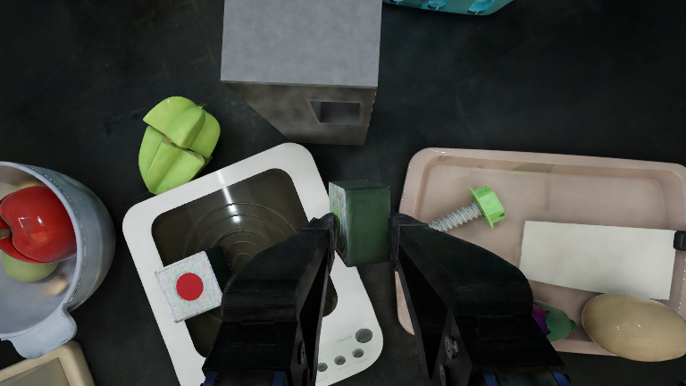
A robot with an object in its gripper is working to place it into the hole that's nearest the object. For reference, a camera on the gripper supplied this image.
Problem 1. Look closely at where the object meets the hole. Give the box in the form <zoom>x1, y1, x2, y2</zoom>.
<zoom>190, 10, 470, 290</zoom>
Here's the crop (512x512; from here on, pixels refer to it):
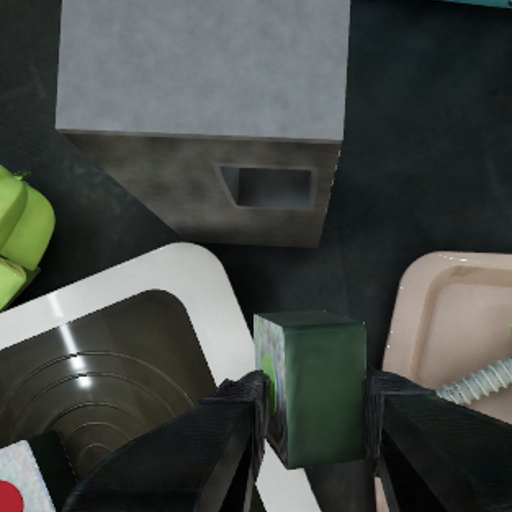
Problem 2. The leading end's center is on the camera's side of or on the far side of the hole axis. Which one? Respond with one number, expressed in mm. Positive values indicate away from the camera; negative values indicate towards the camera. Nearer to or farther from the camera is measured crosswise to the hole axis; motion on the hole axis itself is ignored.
-0.2
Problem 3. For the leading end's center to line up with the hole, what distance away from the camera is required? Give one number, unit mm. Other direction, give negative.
+0.2
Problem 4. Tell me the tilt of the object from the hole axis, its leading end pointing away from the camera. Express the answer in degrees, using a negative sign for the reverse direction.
-9
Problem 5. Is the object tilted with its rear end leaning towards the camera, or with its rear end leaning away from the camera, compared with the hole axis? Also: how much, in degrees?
away, 9°
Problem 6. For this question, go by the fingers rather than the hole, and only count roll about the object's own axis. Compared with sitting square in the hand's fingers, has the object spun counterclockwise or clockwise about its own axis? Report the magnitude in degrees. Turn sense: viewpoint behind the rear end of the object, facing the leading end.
clockwise, 15°
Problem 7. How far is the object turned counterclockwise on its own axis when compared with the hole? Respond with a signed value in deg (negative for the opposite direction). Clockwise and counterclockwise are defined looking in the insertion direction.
-16
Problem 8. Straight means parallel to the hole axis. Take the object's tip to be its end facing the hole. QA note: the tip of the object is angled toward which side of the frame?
Left
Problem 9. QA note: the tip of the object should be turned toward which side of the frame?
Right
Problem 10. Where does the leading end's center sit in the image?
(303, 317)
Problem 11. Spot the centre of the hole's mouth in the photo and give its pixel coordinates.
(269, 190)
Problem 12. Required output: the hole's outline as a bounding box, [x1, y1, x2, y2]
[217, 166, 312, 209]
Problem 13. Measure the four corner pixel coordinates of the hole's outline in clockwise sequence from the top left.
(217, 166), (312, 170), (309, 209), (236, 206)
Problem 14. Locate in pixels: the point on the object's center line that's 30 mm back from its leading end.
(306, 419)
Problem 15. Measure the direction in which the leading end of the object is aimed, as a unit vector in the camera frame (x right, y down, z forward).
[-0.03, -0.99, -0.15]
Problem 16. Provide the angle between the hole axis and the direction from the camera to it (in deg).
74°
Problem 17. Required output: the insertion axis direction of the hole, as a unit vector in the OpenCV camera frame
[0.05, -1.00, 0.00]
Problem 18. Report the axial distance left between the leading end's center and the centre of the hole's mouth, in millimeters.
35.4 mm
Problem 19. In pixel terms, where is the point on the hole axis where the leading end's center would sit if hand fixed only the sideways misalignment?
(262, 315)
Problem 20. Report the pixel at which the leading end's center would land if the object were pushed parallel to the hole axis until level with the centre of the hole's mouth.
(310, 192)
